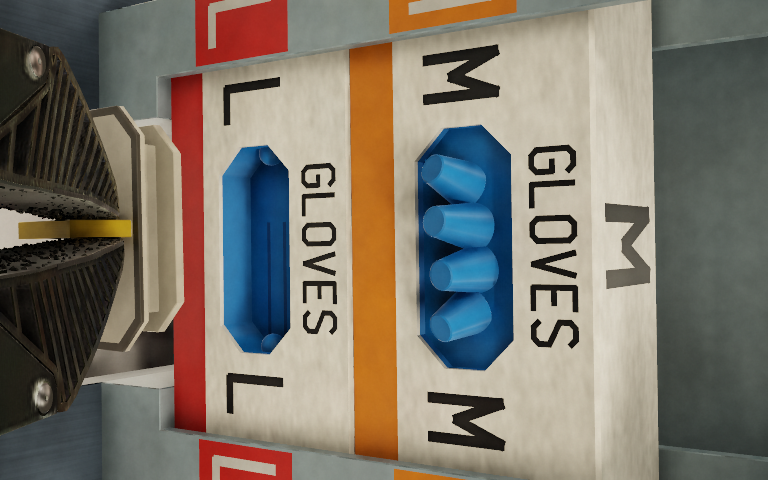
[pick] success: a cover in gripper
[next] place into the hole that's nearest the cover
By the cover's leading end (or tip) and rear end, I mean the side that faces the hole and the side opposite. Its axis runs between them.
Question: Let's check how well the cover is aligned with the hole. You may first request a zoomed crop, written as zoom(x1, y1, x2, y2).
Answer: zoom(0, 50, 410, 460)
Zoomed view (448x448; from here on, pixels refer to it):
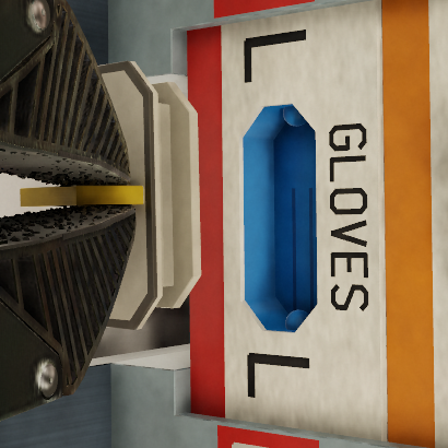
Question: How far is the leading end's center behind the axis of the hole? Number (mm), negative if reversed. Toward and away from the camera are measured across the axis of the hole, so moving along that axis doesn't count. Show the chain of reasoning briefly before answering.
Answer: Leading end at (163, 195), hole at (277, 217)
Gap along the axis ≈ 35.9 mm
Pushed straight in, it lands at (271, 196)
Its miss has a component of 5.6 px away from the viewer
Scale that way ≈ 2.94 px/mm
Offset = 5.6 / 2.94 = 1.9 mm
Final answer: 1.9
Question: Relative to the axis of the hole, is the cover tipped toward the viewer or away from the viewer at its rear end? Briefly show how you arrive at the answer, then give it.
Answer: If it were straight, the cover would be seen about 48° from end-on
It's seen about 52° from end-on
Its rear end leans 52 - 48 = 4° away from the viewer, so its leading end points toward the viewer
Final answer: Away
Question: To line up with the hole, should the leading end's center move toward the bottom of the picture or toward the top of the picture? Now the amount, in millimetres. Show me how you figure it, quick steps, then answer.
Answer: Leading end at (163, 195), hole at (277, 217)
Gap along the axis ≈ 35.9 mm
Pushed straight in, it lands at (271, 196)
Its miss has a component of 21.0 px toward the top of the picture
Scale that way ≈ 3.91 px/mm
Offset = 21.0 / 3.91 = 5.4 mm
Final answer: Down, 5.4 mm
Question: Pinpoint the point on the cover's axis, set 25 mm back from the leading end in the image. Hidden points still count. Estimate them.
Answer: (64, 196)
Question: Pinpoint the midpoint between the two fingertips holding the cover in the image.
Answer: (105, 195)
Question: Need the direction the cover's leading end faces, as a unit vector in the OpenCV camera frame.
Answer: [0.60, -0.02, 0.80]
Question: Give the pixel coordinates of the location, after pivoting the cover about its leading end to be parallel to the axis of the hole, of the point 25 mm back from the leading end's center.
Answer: (68, 194)
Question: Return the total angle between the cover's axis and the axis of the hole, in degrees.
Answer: 3°
